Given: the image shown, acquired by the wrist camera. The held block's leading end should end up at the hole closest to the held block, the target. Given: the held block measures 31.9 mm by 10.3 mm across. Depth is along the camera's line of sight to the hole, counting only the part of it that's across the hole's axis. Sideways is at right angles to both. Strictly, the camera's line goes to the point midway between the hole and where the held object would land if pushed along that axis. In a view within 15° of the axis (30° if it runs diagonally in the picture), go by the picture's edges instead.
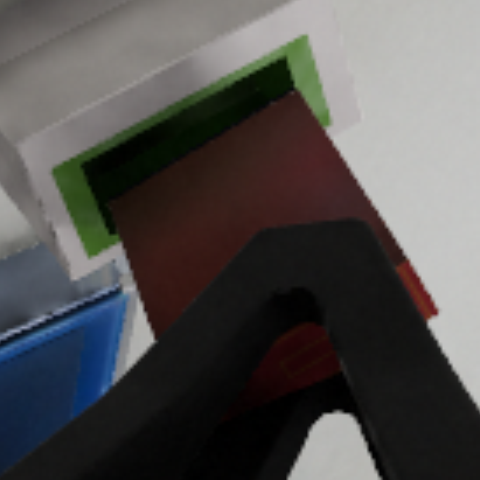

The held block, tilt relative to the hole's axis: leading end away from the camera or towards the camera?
away

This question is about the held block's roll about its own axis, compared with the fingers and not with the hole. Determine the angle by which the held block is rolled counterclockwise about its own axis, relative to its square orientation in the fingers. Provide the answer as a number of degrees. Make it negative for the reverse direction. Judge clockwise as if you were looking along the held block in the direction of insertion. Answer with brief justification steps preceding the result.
Across its leading end, its midline runs from [122, 221] to [309, 108]
Square in the fingers, that would run from [114, 206] to [316, 124]
So it's rolled about 11° counterclockwise
So: 11

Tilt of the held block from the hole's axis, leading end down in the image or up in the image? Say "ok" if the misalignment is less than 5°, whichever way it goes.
up

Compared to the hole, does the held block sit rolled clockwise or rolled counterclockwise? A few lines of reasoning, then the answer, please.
Across its leading end, its midline runs from [122, 221] to [309, 108]
Matched to the hole, that would run from [113, 205] to [317, 125]
So it's rolled about 12° counterclockwise
So: counterclockwise
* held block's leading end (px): [215, 165]
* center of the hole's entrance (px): [198, 145]
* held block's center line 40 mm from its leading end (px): [301, 340]
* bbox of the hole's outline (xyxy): [80, 54, 307, 237]
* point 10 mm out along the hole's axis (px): [228, 173]
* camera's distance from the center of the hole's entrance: 20.0 cm
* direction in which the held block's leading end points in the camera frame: [-0.24, -0.49, 0.84]

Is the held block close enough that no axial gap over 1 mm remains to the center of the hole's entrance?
no
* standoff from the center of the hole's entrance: 7.4 mm
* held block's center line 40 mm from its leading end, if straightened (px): [365, 301]
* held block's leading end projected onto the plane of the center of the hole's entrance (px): [193, 145]
